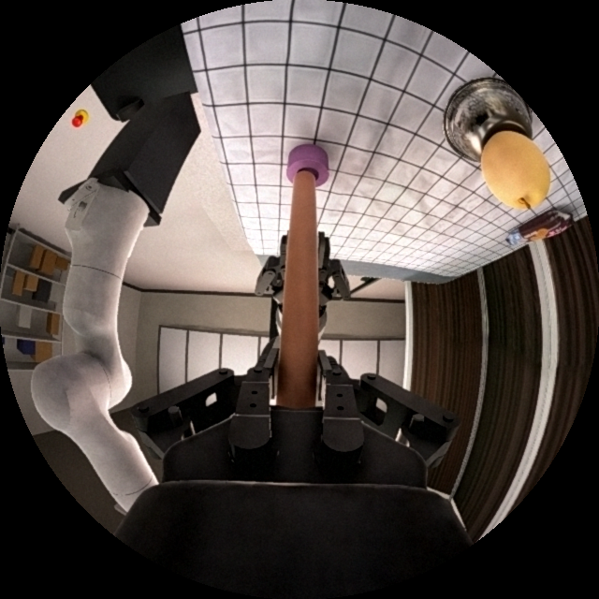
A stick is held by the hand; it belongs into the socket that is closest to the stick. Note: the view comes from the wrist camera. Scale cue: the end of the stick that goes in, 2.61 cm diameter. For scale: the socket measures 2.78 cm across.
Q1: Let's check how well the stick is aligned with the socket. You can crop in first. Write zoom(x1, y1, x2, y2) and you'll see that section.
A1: zoom(250, 140, 370, 260)
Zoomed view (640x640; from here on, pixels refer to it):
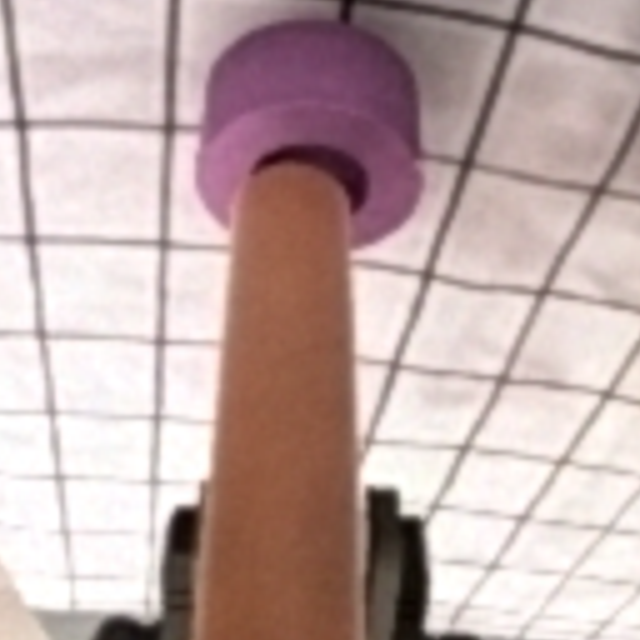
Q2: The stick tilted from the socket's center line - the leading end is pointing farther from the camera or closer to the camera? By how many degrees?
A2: 13.3° farther
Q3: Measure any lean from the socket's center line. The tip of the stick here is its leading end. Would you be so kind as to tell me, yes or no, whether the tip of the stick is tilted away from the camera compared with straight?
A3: Yes
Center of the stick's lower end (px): [291, 207]
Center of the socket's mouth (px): [309, 186]
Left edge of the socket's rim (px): [247, 184]
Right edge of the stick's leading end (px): [349, 210]
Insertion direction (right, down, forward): [0.04, -0.98, 0.19]
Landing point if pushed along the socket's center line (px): [292, 179]
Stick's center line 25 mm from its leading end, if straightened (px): [287, 288]
